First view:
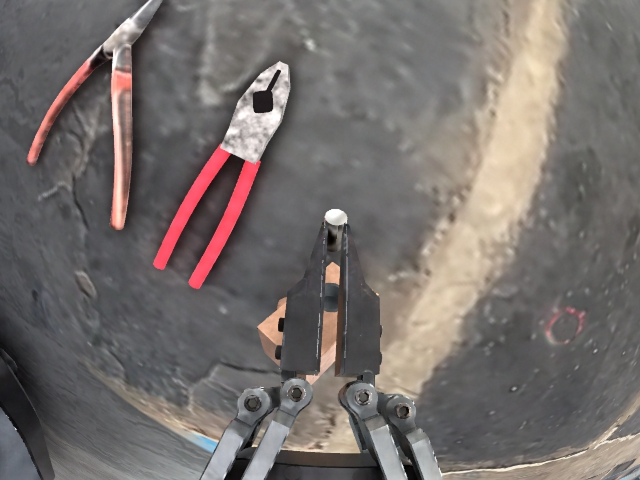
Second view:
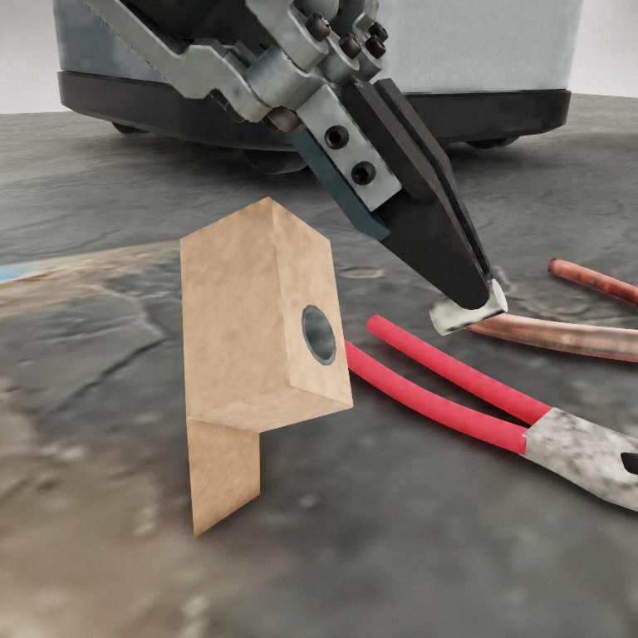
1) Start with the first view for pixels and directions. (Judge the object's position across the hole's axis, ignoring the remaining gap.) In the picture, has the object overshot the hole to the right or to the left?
It has overshot to the left.

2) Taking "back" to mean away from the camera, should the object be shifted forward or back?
forward

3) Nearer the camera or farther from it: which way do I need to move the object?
Nearer the camera.

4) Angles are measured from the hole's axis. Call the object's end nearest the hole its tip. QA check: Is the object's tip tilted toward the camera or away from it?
The tip is tilted 4° away from the camera.

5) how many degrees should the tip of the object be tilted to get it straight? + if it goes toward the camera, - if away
+4°
